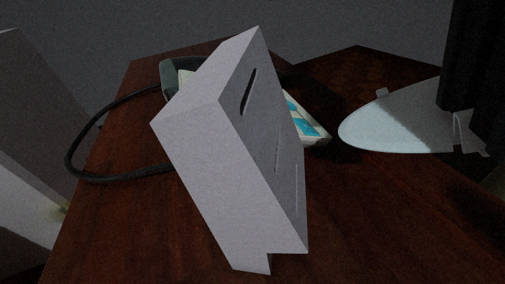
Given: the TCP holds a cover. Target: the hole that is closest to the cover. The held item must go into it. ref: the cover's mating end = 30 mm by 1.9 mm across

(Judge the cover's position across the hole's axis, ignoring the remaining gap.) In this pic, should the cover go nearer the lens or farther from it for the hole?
Nearer

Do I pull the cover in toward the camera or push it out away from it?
Pull it in toward the camera, 4 mm.

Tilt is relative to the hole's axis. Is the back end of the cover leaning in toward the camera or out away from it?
toward

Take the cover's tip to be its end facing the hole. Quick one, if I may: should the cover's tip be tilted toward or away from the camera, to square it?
Toward

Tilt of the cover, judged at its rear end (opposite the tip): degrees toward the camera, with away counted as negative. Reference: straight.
10°

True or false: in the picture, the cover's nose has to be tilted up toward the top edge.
True

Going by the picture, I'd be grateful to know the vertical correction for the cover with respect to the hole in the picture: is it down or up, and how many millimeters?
Down, 1 mm
